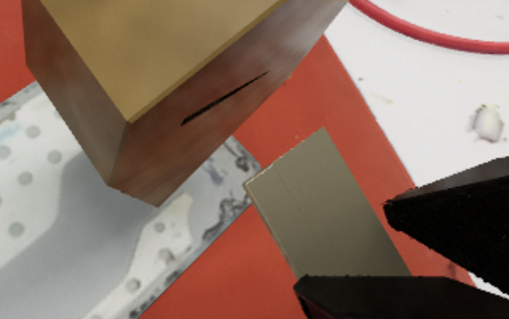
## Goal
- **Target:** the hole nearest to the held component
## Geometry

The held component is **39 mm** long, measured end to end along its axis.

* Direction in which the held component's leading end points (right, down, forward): [-0.50, -0.86, 0.04]
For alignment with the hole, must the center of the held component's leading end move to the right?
No
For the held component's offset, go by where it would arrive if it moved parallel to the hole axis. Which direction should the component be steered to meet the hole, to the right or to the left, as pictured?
It should be steered to the left.
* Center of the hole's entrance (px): x=228, y=95
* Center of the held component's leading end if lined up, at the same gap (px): x=279, y=158
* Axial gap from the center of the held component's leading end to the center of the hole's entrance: 14.0 mm
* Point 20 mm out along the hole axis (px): x=302, y=187
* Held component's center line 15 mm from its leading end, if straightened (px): x=346, y=229
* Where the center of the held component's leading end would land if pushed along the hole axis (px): x=232, y=89
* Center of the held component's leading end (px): x=284, y=153
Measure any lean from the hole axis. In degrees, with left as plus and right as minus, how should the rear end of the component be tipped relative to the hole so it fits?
-9°
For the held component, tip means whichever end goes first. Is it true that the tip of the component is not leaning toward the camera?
No
